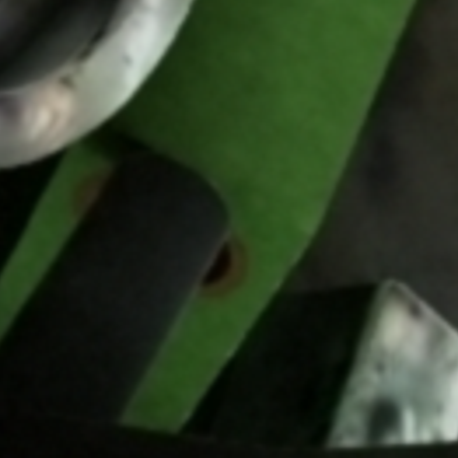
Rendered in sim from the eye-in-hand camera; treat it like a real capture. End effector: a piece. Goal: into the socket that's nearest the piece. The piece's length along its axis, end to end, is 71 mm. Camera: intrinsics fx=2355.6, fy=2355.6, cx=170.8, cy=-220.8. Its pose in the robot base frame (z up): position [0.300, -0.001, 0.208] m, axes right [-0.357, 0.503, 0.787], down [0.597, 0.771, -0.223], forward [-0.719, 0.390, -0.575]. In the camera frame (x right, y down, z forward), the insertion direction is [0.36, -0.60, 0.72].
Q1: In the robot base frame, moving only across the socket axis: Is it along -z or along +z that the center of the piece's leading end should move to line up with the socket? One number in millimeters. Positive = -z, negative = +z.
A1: 7
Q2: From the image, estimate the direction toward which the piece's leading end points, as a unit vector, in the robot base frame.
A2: [-0.99, 0.01, 0.11]
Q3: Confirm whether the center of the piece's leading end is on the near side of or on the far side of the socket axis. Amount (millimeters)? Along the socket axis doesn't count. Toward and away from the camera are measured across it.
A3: 9 mm to the near side
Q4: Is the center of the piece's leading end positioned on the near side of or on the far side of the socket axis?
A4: near side
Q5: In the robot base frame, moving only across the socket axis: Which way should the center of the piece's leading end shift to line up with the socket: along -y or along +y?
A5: +y
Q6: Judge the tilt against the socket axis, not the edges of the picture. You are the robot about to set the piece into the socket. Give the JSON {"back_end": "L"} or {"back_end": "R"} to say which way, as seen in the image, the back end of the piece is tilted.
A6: {"back_end": "L"}
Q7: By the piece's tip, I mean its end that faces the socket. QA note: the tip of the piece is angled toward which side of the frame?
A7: Right
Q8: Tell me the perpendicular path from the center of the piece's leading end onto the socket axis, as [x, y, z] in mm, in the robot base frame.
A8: [0.0, 6.2, -6.9]
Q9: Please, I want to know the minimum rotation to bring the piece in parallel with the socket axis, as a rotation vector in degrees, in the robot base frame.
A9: [0, -6, 1]
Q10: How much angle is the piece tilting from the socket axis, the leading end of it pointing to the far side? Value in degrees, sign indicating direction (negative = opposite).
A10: -4.4
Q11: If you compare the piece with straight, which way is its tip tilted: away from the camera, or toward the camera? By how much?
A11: Toward the camera, 4.4 degrees
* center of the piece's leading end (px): [180, 186]
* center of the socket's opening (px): [159, 234]
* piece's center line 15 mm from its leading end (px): [100, 317]
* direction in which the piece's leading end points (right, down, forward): [0.45, -0.61, 0.66]
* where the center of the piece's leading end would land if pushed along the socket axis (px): [185, 176]
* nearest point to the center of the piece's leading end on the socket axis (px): [154, 245]
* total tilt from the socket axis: 6.3°
